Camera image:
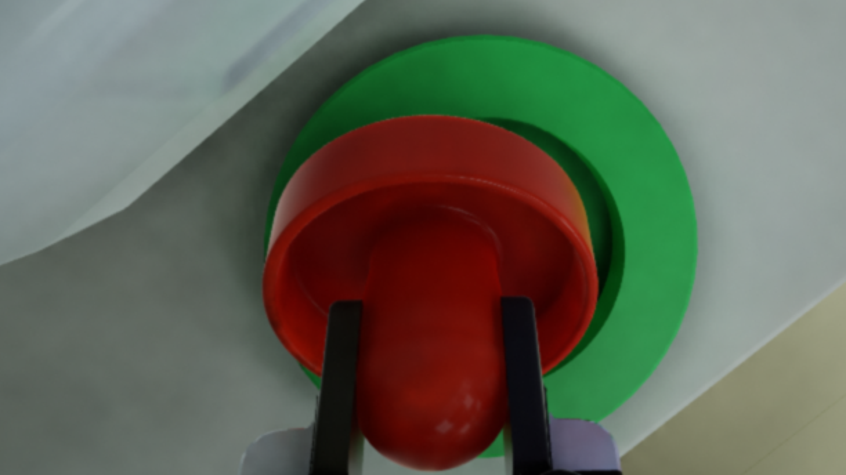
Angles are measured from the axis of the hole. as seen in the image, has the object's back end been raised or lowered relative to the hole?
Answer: it's been lowered.

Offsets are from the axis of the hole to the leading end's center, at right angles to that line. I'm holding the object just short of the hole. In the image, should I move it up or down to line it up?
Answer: down

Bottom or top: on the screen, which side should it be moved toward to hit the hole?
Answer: bottom

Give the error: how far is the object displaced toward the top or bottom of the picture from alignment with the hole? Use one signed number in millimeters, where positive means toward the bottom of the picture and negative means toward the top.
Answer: -8.7 mm

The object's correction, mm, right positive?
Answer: 14.4 mm
